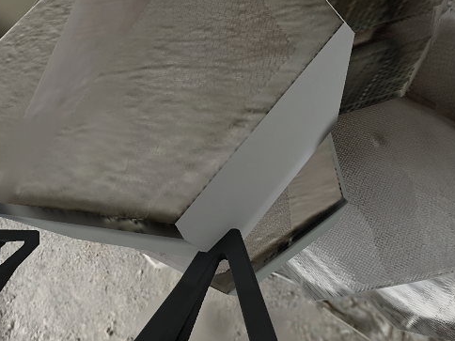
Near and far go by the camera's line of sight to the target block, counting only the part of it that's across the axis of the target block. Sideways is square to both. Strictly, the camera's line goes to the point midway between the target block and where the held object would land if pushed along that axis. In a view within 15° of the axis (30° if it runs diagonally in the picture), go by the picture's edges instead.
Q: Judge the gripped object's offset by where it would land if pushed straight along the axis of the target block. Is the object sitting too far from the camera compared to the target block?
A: Yes
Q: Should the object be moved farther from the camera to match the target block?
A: No
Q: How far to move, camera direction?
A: 18.9 mm toward the camera.
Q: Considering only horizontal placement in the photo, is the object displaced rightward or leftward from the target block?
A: It's displaced leftward.
